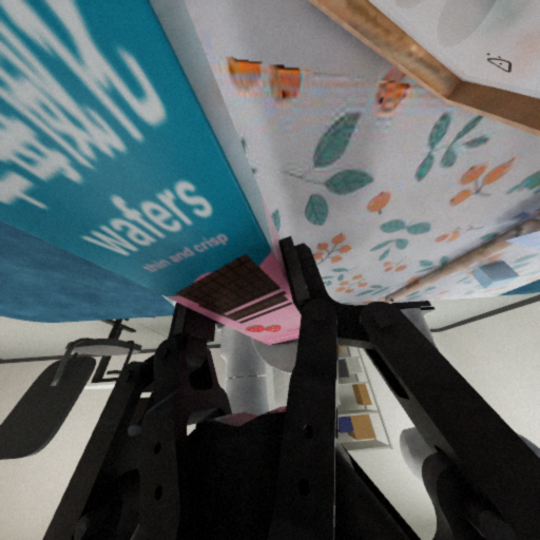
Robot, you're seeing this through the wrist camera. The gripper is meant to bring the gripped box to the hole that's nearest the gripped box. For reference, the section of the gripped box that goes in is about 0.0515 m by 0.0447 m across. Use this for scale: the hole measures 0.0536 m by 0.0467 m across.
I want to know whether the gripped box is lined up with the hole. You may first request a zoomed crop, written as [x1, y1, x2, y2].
[140, 120, 410, 390]
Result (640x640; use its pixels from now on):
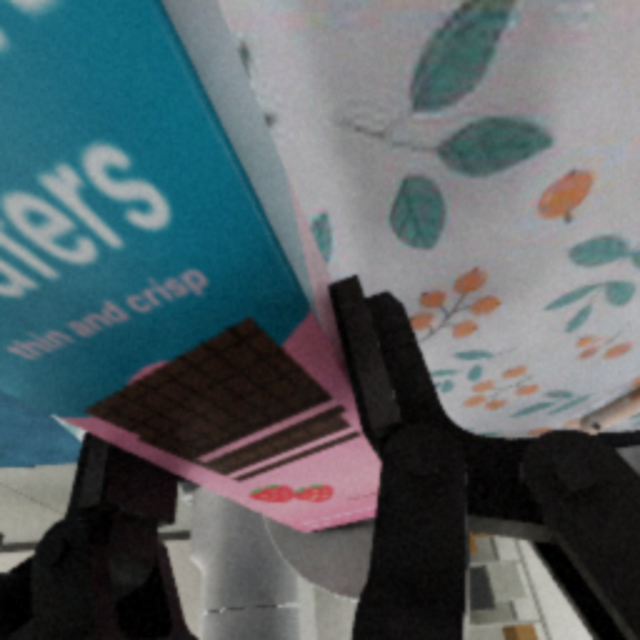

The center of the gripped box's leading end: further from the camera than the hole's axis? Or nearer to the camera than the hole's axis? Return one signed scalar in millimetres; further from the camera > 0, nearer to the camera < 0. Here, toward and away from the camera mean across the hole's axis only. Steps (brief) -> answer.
Leading end at [351, 468], hole at [359, 480]
Gap along the axis ≈ 37.6 mm
Pushed straight in, it lands at [358, 491]
Its miss has a component of 9.7 px nearer to the camera
Scale that way ≈ 1.93 px/mm
Offset = 9.7 / 1.93 = 5.0 mm
Answer: -5.0

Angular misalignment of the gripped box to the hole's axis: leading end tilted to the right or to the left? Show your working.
Leading end at [351, 468]
50 mm back along its center line: [315, 428]
If it were straight, that would be at [337, 423]
The difference has a component of 22.6 px to the left
At about 2.87 px/mm, that's 22.6 / 2.87 = 7.9 mm
Its tail end leans asin(7.9 / 50) = 9° that way, so its leading end points to the right
Answer: right

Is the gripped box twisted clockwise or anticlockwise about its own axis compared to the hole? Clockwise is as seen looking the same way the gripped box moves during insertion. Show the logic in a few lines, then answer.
Across its leading end, its midline runs from [298, 482] to [407, 454]
Matched to the hole, that would run from [298, 477] to [408, 459]
So it's rolled about 5° anticlockwise
Answer: anticlockwise

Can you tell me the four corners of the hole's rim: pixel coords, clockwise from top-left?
[307, 445], [401, 433], [419, 522], [312, 532]

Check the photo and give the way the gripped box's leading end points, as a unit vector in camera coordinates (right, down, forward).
[0.34, 0.51, 0.79]
